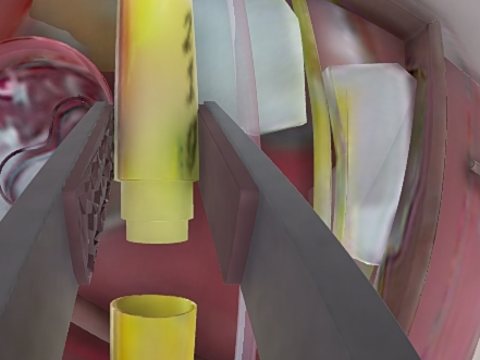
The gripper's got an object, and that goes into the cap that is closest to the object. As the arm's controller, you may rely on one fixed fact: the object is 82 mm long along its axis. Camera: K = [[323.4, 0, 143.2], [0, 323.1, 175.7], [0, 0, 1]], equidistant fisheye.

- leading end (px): (157, 239)
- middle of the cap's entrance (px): (153, 305)
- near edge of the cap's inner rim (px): (153, 317)
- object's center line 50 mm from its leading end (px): (155, 67)
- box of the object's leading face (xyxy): [126, 235, 187, 243]
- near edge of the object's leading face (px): (157, 243)
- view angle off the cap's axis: 73°
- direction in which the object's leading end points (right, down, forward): [0.00, 1.00, -0.06]
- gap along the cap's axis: 18.8 mm
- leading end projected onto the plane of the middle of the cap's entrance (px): (155, 303)
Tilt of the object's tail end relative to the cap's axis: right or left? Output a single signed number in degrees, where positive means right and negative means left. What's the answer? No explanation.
-1
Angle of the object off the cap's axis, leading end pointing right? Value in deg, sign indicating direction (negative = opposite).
1
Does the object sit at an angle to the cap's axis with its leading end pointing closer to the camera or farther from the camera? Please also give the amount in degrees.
farther, 3°
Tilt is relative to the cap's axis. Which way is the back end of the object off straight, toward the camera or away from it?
Toward the camera, by 3°.
